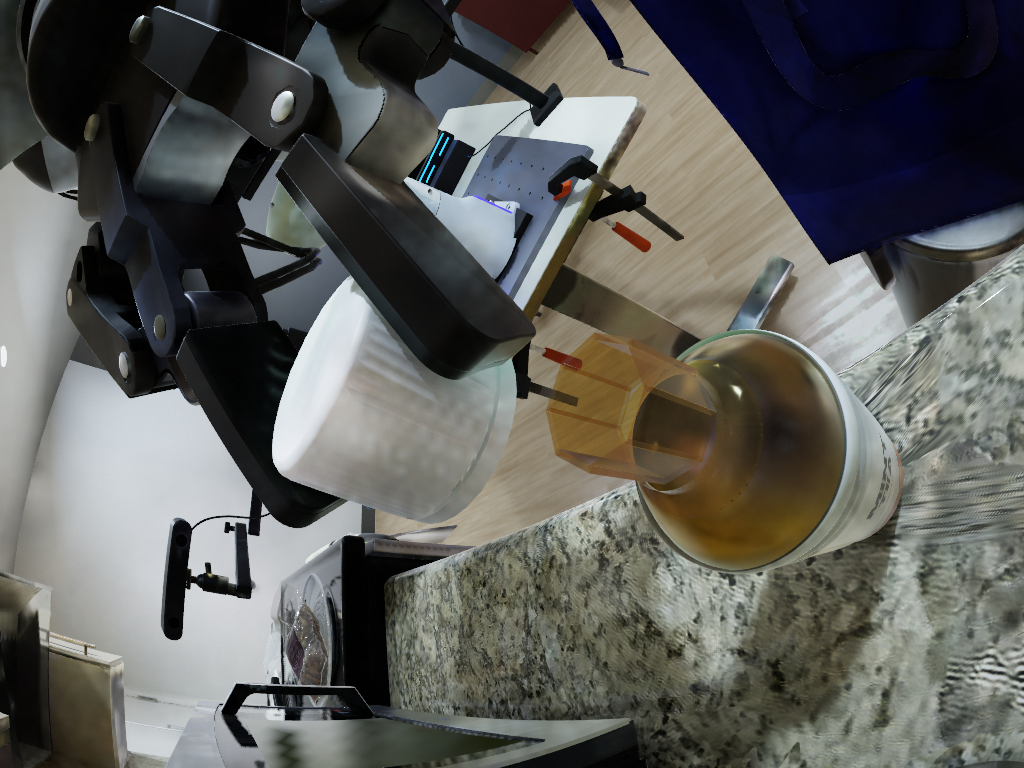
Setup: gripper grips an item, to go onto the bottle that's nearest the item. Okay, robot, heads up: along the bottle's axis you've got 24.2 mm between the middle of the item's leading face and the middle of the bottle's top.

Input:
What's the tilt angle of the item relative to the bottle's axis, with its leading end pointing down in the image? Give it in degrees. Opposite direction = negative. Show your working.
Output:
Leading end at (449, 428)
20 mm back along its center line: (338, 380)
If it were straight, that would be at (329, 400)
The difference has a component of 22.1 px up in the image
At about 6.99 px/mm, that's 22.1 / 6.99 = 3.2 mm
Its tail end leans asin(3.2 / 20) = 9° that way, so its leading end points down in the image
Answer: 9

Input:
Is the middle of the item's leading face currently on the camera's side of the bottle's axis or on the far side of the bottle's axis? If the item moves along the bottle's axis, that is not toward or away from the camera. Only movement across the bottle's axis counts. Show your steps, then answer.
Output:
Leading end at (449, 428), bottle at (592, 400)
Gap along the axis ≈ 24.2 mm
Pushed straight on, it lands at (561, 451)
Its miss has a component of 17.7 px away from the camera
Scale that way ≈ 3.56 px/mm
Offset = 17.7 / 3.56 = 5.0 mm
Answer: far side

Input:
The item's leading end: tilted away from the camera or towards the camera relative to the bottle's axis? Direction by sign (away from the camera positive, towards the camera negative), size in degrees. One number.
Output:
5
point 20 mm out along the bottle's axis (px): (502, 372)
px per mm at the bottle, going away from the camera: 3.7
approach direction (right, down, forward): [0.81, 0.24, 0.54]
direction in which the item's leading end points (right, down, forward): [0.71, 0.38, 0.59]
